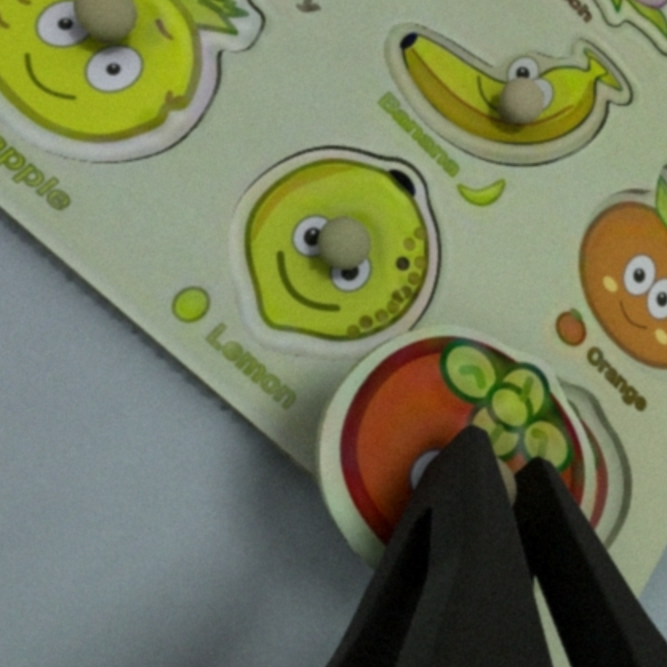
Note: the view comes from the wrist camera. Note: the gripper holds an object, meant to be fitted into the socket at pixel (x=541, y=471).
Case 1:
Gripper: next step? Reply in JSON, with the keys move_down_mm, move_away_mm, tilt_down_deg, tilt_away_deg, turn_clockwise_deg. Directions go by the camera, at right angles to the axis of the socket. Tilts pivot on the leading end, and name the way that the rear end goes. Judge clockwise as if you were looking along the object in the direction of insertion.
{"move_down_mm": 1.5, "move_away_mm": 40.7, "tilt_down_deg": -7, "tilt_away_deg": 3, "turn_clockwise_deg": 0}
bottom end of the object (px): (459, 463)
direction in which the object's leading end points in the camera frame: [-0.36, 0.08, 0.93]
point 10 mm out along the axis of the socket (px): (563, 471)
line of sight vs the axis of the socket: 31°
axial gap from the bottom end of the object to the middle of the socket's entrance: 39.5 mm
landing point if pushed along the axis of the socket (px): (386, 464)
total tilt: 8°
